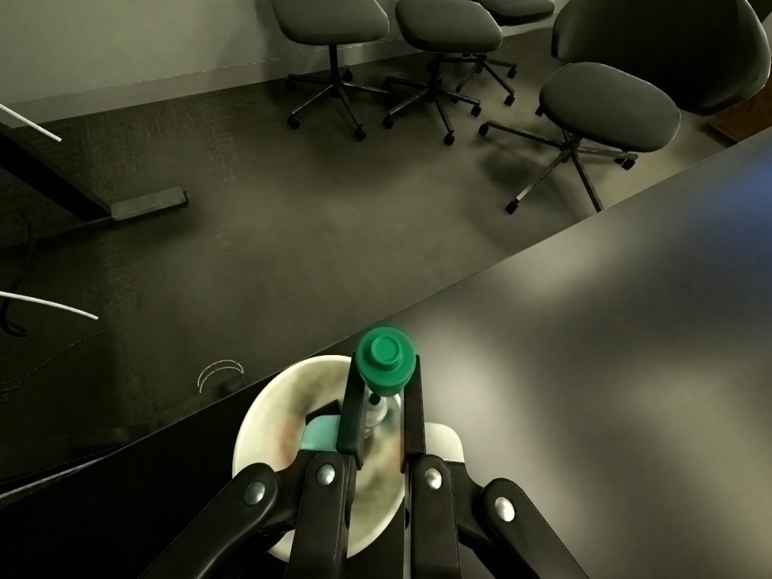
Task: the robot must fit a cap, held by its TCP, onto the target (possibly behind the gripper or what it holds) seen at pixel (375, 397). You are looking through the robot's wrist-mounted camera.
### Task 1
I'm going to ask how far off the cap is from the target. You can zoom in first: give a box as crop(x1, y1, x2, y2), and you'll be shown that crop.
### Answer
crop(340, 340, 440, 440)
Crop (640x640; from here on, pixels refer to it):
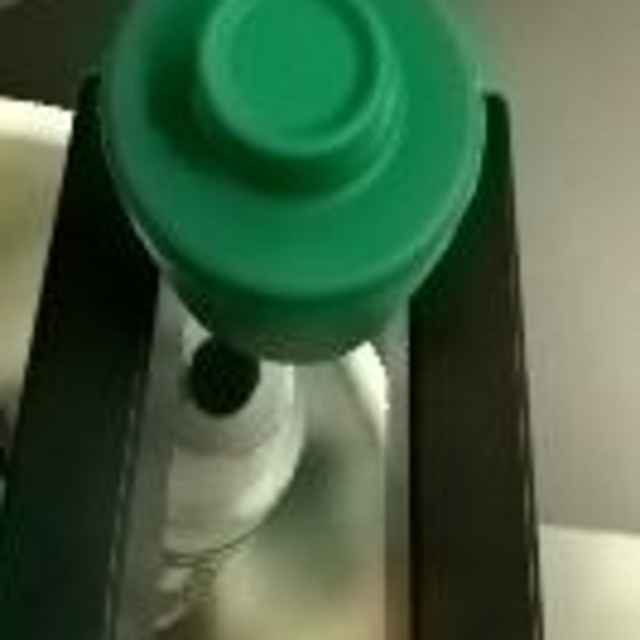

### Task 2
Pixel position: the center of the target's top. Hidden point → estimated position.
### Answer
(229,363)

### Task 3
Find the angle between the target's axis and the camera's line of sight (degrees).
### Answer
5

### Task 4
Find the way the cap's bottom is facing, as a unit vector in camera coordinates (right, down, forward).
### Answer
[-0.01, 0.55, 0.83]

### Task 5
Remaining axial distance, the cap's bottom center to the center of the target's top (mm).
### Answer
Unclear when looking along the axis: about 24 to 38 mm. A look from the side would help.

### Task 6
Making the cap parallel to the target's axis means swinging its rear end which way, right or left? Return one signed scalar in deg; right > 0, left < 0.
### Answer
4

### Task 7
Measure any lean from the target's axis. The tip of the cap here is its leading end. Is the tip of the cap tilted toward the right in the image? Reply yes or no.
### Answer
yes

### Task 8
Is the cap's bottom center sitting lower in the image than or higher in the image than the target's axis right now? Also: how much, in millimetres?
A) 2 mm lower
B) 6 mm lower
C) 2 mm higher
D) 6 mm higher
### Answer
D

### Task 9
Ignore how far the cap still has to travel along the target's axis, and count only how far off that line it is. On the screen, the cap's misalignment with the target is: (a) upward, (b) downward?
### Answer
(a) upward

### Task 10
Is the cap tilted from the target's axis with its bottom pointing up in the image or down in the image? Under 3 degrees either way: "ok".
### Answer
Down

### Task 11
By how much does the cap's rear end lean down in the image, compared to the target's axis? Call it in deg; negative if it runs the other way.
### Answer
-7

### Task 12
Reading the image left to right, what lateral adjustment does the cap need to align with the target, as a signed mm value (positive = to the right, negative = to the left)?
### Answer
-2 mm

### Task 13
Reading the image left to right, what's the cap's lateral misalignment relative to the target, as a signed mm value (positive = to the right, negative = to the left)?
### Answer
+2 mm

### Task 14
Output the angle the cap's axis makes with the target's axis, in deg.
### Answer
9
